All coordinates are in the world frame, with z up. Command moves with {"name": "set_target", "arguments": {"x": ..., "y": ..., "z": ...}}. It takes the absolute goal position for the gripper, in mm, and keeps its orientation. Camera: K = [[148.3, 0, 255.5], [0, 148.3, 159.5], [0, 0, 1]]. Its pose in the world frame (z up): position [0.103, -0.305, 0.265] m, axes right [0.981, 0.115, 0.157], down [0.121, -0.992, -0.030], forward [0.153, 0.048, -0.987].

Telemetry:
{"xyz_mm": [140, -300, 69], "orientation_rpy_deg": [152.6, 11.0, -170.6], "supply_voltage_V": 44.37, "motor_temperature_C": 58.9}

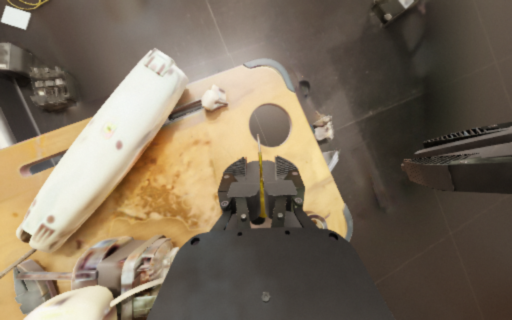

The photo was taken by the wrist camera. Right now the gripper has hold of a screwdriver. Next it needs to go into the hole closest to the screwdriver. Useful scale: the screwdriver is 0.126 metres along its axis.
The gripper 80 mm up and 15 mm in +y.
{"name": "set_target", "arguments": {"x": 140, "y": -285, "z": 149}}

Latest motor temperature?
58.9 C
